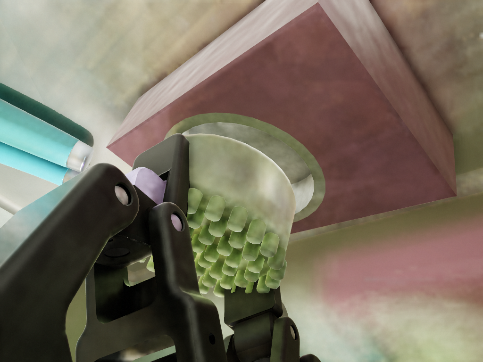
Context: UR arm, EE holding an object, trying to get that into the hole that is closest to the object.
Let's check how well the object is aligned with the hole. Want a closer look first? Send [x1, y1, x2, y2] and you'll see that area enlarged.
[100, 30, 380, 310]
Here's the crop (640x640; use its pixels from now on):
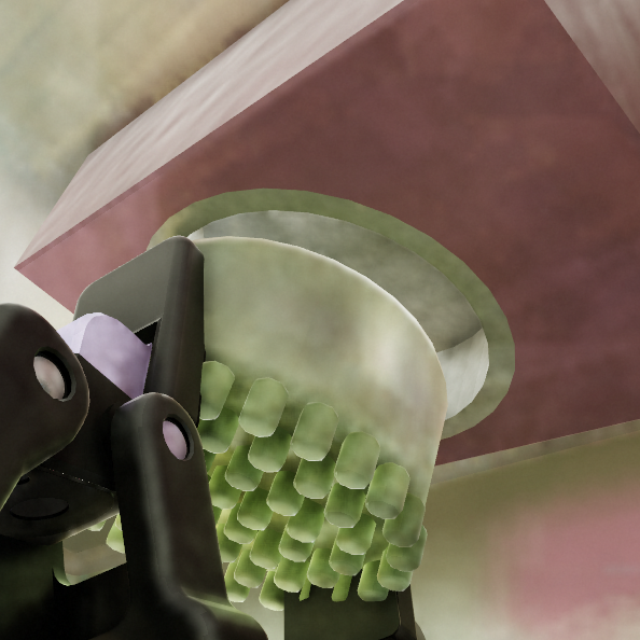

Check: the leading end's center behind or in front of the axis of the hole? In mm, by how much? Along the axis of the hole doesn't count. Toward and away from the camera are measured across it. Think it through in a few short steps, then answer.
Leading end at (283, 353), hole at (321, 336)
Gap along the axis ≈ 9.1 mm
Pushed straight in, it lands at (297, 315)
Its miss has a component of 11.6 px toward the viewer
Scale that way ≈ 3.23 px/mm
Offset = 11.6 / 3.23 = 3.6 mm
Final answer: In front, 3.6 mm

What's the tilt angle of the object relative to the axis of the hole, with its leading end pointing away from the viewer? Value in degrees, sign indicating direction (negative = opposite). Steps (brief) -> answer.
If it were straight, the object would be seen about 55° from end-on
It's seen about 54° from end-on
Its back end leans 55 - 54 = 1° toward the viewer, so its leading end points away from the viewer
Final answer: 1

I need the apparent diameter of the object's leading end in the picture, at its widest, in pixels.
329 px

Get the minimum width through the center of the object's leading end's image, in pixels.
196 px

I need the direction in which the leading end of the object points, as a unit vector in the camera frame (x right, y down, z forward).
[0.26, -0.74, 0.61]

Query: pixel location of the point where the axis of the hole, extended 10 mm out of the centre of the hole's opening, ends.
(306, 378)
